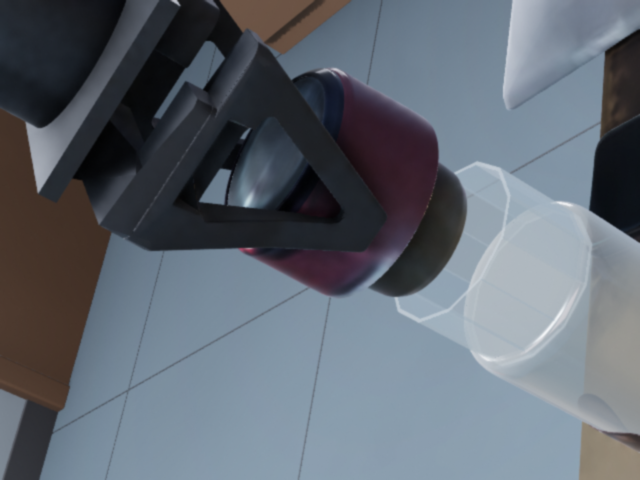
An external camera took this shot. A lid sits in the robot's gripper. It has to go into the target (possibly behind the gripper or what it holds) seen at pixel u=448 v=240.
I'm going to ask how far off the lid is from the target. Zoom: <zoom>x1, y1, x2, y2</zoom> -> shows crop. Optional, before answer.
<zoom>230, 100, 590, 460</zoom>
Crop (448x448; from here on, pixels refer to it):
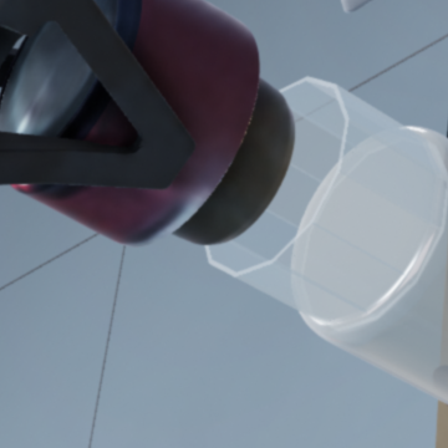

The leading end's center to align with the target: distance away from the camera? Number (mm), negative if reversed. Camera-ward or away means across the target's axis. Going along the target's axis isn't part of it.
1

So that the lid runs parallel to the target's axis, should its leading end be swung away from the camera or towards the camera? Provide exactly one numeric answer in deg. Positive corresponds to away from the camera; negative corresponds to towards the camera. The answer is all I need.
0.4

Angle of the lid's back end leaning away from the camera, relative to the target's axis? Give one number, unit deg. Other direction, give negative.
0.4

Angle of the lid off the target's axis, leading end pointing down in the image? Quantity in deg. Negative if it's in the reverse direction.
-0.6
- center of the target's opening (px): [272, 175]
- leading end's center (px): [243, 171]
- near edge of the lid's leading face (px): [280, 192]
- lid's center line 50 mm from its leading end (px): [99, 91]
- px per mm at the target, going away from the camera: 1.8
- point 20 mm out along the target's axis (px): [217, 144]
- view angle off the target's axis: 59.4°
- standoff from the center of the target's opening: 9 mm
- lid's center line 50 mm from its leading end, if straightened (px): [100, 90]
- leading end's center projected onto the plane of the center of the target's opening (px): [268, 185]
